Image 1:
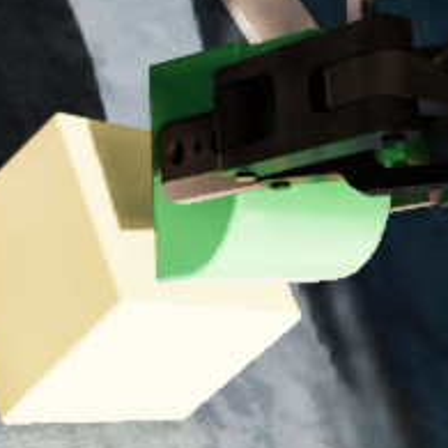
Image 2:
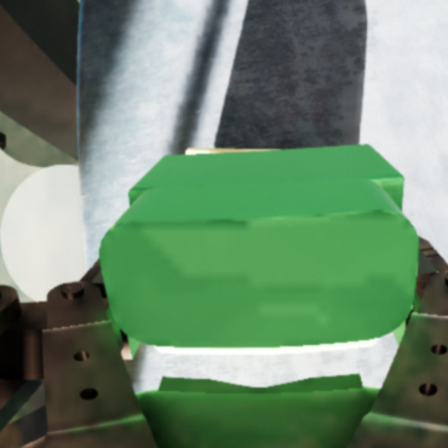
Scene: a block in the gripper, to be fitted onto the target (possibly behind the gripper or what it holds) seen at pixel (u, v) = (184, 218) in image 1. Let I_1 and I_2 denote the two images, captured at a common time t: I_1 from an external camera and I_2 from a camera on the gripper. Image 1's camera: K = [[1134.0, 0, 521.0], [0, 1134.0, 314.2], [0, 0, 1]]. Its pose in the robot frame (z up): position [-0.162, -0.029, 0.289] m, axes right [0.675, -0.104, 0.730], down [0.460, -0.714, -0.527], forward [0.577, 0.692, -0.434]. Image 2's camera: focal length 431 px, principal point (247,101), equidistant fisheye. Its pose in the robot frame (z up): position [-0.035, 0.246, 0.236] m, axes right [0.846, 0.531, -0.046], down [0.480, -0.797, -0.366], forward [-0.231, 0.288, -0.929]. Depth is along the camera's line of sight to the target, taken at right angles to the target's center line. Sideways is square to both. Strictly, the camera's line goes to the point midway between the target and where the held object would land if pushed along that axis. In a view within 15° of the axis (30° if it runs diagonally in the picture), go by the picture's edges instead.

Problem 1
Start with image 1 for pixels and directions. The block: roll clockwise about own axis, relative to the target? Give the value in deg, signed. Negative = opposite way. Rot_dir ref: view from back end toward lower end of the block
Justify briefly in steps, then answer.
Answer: Across its lower end, its midline runs from (227,80) to (242,282)
Matched to the target, that would run from (232,81) to (236,282)
So it's rolled about 4° anticlockwise
Answer: -4
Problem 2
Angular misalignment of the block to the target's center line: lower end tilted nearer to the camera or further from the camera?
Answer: Further
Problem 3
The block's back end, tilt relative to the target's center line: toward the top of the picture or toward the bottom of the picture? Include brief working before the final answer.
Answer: Lower end at (234,181)
10 mm back along its center line: (258,177)
If it were straight, that would be at (255,162)
The difference has a component of 12.8 px toward the bottom of the picture
At about 3.4 px/mm, that's 12.8 / 3.4 = 3.8 mm
Its back end leans asin(3.8 / 10) = 22° that way, so its lower end points toward the top of the picture
Answer: Down
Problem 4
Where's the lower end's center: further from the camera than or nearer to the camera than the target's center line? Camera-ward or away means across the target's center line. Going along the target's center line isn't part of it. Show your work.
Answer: Lower end at (234,181), target at (184,218)
Gap along the axis ≈ 24.5 mm
Pushed straight on, it lands at (186,226)
Its miss has a component of 3.7 px nearer to the camera
Scale that way ≈ 1.85 px/mm
Offset = 3.7 / 1.85 = 2.0 mm
Answer: Nearer
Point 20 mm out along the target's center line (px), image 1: (222,182)
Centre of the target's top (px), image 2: (267,237)
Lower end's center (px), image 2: (266,242)
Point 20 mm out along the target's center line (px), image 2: (267,234)
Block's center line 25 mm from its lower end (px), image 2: (265,280)
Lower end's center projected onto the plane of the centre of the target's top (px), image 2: (266,245)
